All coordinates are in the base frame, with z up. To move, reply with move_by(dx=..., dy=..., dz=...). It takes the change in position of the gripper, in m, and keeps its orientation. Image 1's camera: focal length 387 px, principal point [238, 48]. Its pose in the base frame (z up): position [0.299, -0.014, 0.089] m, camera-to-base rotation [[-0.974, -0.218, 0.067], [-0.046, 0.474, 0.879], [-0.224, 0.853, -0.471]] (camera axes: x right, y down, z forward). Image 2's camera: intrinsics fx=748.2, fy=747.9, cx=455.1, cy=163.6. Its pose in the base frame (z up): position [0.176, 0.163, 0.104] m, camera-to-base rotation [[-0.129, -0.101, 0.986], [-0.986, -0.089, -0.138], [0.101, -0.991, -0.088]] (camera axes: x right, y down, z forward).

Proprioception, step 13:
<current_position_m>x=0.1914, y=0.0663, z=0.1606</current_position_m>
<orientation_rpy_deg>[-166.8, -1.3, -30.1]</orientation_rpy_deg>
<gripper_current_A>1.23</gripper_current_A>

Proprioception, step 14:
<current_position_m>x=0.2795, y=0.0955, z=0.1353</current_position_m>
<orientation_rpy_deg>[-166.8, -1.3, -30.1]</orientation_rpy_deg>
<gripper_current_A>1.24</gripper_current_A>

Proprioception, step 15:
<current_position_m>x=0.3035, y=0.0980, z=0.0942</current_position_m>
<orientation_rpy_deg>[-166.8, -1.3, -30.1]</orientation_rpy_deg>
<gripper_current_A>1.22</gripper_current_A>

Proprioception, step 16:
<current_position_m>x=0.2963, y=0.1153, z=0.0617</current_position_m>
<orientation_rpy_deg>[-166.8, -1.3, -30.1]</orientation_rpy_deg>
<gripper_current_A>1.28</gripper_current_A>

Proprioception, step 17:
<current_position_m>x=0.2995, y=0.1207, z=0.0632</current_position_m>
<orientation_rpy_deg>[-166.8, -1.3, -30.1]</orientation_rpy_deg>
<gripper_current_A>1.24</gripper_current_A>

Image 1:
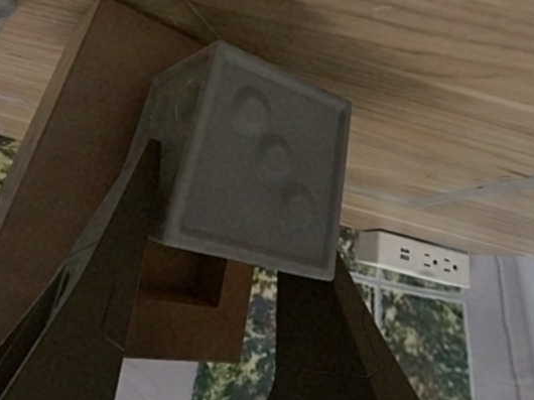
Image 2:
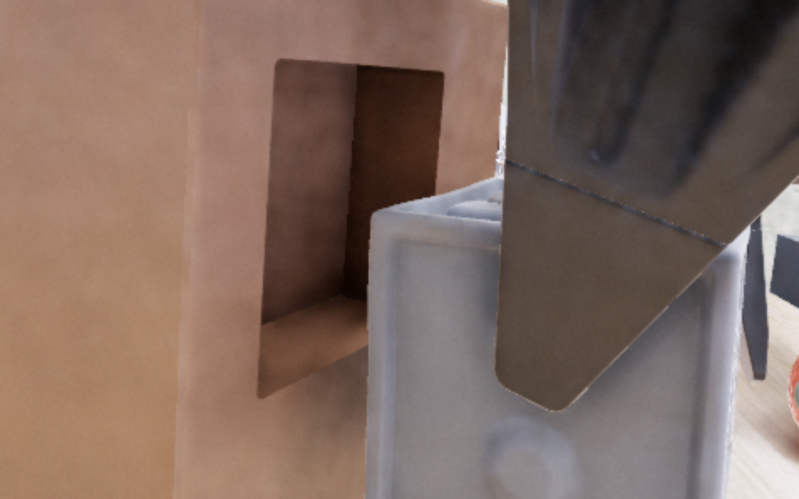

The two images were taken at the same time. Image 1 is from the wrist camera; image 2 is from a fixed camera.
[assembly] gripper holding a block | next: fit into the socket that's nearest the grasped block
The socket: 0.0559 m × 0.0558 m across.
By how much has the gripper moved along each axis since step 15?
x=-0.0040, y=0.0227, z=-0.0310
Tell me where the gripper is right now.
x=0.2995, y=0.1207, z=0.0632
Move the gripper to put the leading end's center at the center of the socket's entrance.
move_by(dx=0.0019, dy=0.0152, dz=0.0216)
